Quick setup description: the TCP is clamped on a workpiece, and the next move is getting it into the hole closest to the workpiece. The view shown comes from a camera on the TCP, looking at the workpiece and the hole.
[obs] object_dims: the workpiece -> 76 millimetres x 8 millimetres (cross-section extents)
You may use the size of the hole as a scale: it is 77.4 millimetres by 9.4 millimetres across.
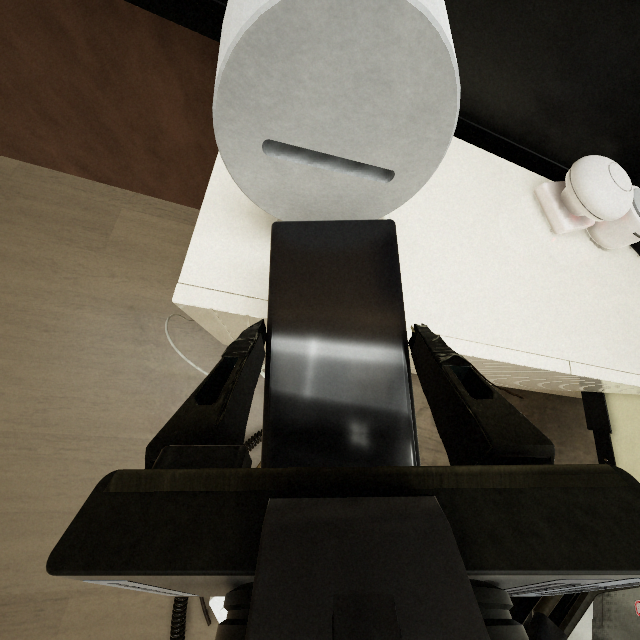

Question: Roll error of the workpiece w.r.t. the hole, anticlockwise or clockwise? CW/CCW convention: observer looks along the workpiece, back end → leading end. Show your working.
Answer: Across its leading end, its midline runs from [273, 222] to [392, 220]
Matched to the hole, that would run from [272, 211] to [386, 230]
So it's rolled about 16° anticlockwise
Answer: Anticlockwise
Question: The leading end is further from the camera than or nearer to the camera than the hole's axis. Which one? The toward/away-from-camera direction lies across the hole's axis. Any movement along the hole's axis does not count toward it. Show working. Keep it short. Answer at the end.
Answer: Leading end at [333, 221], hole at [332, 163]
Gap along the axis ≈ 24.0 mm
Pushed straight in, it lands at [332, 188]
Its miss has a component of 25.0 px further from the camera
Scale that way ≈ 1.4 px/mm
Offset = 25.0 / 1.4 = 17.9 mm
Answer: Further
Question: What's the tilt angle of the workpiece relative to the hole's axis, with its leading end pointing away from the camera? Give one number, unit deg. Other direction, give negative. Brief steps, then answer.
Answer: If it were straight, the workpiece would be seen about 53° from end-on
It's seen about 53° from end-on
Its back end leans 53 - 53 = 0°
Answer: 0
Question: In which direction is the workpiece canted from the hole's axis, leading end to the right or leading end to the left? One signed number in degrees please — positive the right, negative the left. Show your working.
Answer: Leading end at [333, 221]
50 mm back along its center line: [335, 298]
If it were straight, that would be at [335, 299]
The difference has a component of 0.1 px to the right
At about 1.77 px/mm, that's 0.1 / 1.77 = 0.1 mm
Its back end leans asin(0.1 / 50) = 0° that way
Answer: 0
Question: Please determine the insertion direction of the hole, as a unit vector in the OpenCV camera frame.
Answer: [-0.01, -0.97, 0.22]
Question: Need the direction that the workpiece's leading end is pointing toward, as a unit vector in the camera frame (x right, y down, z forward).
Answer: [-0.01, -0.97, 0.23]
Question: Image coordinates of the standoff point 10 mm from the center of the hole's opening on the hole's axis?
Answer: [333, 178]
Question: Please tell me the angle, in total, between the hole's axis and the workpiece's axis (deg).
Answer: 0
